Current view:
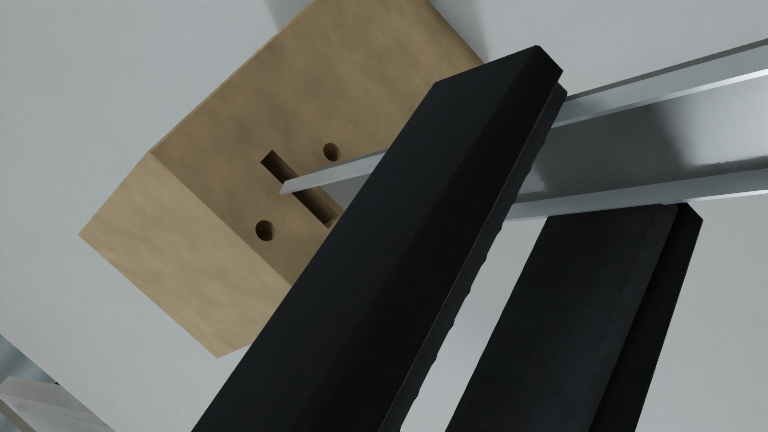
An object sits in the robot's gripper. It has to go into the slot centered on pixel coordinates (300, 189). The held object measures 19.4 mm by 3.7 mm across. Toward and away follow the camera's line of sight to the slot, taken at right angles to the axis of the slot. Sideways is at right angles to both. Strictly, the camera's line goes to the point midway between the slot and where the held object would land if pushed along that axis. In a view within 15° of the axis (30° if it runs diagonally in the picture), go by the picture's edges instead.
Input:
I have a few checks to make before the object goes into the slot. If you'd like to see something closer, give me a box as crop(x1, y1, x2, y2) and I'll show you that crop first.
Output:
crop(170, 90, 400, 320)
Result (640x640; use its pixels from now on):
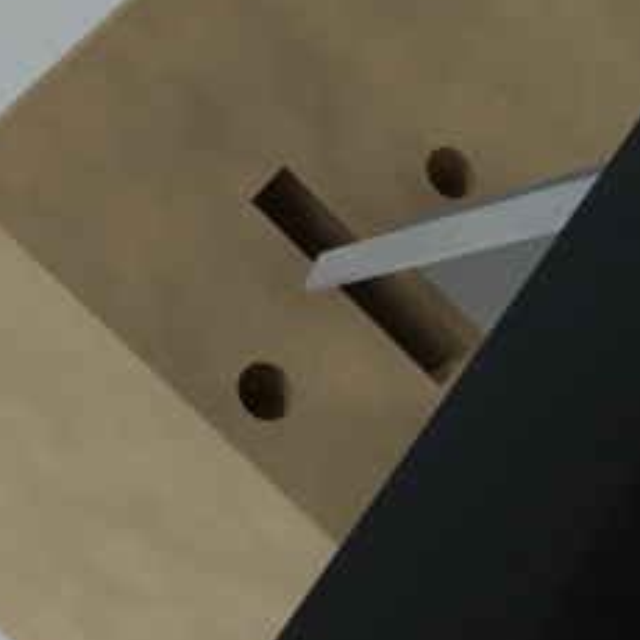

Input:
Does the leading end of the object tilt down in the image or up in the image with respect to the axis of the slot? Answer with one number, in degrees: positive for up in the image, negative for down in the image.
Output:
+10.0

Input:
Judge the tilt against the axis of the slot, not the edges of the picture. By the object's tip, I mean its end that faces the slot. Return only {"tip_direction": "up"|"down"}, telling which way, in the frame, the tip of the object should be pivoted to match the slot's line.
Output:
{"tip_direction": "down"}

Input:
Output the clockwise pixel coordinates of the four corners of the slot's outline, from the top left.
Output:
(284, 165), (470, 349), (440, 387), (250, 201)

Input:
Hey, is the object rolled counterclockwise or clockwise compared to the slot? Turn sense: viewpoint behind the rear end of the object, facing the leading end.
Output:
counterclockwise

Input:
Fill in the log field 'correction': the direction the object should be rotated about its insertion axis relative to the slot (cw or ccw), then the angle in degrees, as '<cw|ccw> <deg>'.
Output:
cw 16.7

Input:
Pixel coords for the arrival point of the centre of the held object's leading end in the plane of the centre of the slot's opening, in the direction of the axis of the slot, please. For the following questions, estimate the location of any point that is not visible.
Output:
(386, 353)

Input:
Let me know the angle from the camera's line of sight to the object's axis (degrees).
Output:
28.3°

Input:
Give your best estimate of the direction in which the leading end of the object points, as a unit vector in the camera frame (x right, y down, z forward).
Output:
[-0.54, 0.08, 0.84]

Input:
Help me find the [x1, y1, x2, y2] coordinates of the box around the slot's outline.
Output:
[250, 165, 470, 387]

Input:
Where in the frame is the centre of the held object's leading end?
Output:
(420, 331)

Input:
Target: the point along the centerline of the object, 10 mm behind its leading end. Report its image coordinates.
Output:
(487, 319)

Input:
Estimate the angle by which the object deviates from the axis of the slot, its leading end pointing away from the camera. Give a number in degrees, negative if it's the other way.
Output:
+9.6

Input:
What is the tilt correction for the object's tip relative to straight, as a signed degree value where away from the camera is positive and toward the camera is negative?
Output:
-9.6°

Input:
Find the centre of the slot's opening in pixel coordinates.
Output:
(362, 276)
